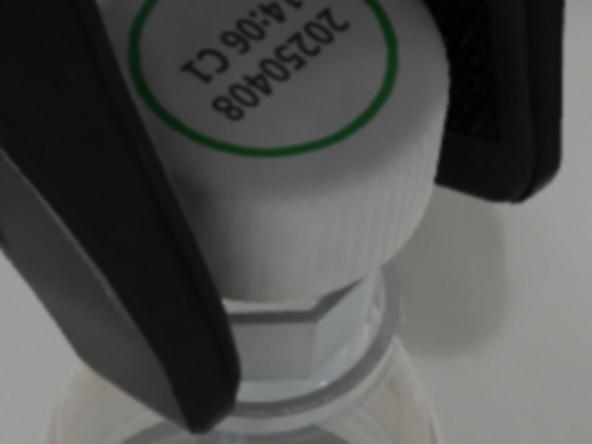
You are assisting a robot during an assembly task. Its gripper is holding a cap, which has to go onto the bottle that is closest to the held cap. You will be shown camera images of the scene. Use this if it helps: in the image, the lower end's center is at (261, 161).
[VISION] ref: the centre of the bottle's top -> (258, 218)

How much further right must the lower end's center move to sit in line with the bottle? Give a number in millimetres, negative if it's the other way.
0.1

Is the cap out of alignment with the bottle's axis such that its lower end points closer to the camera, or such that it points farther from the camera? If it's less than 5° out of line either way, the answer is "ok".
ok

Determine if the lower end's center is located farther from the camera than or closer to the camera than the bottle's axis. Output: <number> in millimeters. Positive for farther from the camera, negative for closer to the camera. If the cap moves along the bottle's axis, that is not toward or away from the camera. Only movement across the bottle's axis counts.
-3.6

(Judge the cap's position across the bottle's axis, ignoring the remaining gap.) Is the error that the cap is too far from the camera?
No

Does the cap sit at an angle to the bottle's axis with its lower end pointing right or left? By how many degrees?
Right, 1°

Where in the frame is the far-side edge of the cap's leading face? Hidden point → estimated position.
(268, 32)

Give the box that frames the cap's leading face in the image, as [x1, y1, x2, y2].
[86, 31, 432, 306]

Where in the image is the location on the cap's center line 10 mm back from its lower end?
(263, 85)

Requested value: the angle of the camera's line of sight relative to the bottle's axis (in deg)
37°

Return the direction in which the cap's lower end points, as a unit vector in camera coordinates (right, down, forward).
[-0.06, 0.47, 0.88]

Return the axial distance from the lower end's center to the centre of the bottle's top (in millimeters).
13.2 mm

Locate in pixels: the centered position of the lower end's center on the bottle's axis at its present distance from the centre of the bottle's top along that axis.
(263, 131)
